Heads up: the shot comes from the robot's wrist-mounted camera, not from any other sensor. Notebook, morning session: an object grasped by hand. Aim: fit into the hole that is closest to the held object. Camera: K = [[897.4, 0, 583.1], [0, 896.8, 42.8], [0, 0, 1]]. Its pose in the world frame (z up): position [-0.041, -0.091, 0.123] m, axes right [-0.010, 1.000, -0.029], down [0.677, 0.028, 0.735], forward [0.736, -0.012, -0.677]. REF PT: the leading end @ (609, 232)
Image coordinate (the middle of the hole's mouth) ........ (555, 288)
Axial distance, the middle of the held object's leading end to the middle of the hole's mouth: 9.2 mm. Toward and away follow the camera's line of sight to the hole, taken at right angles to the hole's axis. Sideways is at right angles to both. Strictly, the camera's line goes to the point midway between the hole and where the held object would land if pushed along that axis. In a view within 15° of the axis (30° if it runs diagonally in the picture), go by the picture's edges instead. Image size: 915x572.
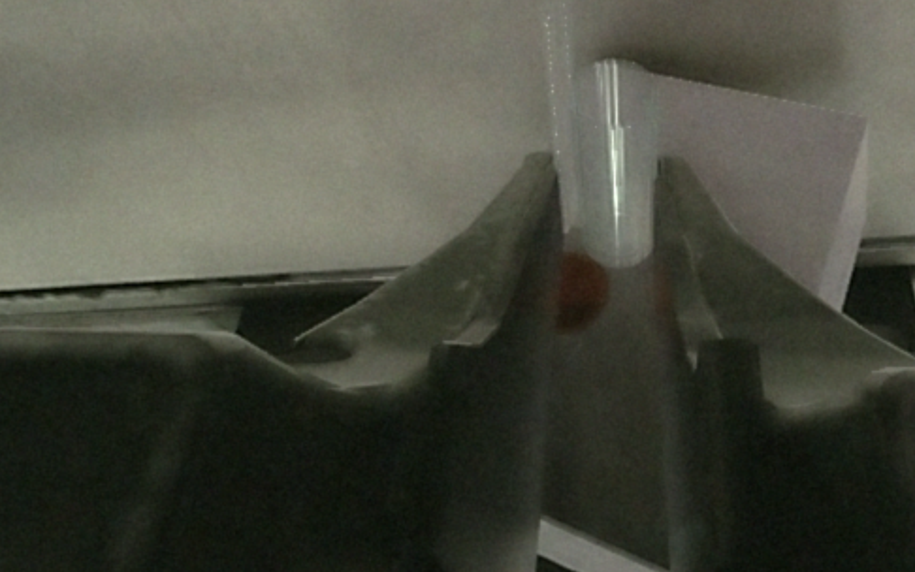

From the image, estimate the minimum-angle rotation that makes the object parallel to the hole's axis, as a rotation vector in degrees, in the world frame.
[0, 1, 10]
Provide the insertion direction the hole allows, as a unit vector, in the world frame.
[0.98, 0.22, 0.00]
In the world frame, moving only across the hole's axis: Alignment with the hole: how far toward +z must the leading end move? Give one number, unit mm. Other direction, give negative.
4.5
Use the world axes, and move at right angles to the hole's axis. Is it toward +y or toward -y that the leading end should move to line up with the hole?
-y
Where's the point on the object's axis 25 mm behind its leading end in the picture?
(605, 139)
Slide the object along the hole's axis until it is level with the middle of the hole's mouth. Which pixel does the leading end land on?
(619, 260)
